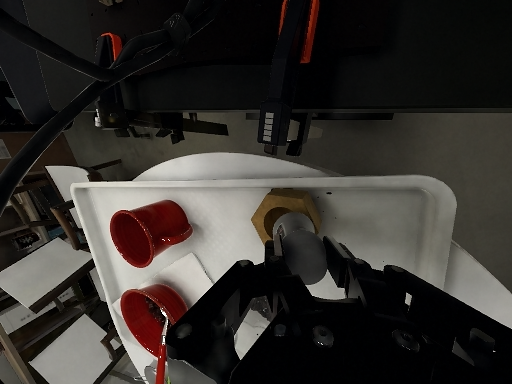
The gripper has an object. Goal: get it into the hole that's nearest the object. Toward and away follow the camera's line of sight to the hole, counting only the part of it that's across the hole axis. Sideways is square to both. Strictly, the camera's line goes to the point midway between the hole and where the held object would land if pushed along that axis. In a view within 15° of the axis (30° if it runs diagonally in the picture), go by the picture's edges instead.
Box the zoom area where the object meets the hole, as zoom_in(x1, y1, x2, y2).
zoom_in(200, 170, 340, 310)
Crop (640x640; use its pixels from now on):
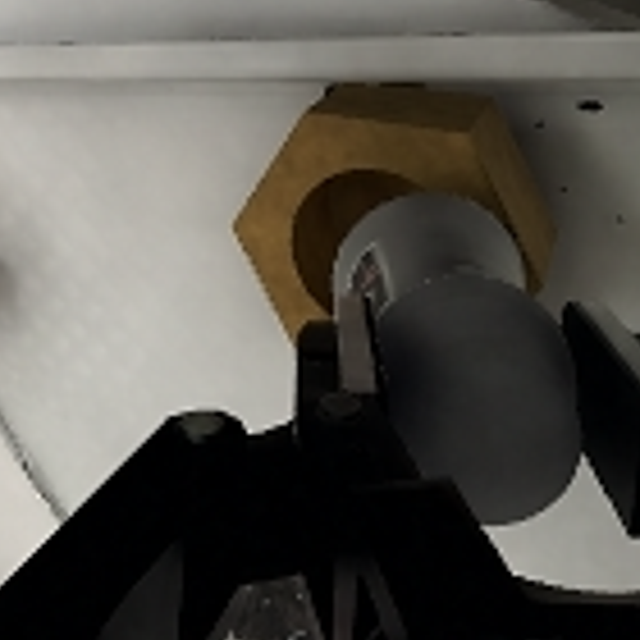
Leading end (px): (426, 282)
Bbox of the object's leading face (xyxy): [332, 191, 521, 370]
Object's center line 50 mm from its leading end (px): (469, 388)
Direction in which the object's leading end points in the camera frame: [0.04, -0.17, 0.98]
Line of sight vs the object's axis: 23 degrees
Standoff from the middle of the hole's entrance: 12.3 mm
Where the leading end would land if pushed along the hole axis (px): (438, 260)
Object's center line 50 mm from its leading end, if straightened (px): (363, 401)
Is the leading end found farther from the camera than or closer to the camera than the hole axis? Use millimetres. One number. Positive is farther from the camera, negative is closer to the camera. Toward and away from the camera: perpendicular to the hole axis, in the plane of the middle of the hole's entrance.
-8.3
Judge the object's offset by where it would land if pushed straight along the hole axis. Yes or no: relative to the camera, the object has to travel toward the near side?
No
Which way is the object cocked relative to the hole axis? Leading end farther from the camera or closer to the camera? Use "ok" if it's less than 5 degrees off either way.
Farther
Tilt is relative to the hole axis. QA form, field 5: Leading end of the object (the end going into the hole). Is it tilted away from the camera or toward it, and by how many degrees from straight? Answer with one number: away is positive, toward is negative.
15°
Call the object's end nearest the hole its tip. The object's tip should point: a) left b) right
b
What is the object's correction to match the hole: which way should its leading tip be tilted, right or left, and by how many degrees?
Right, 17 degrees
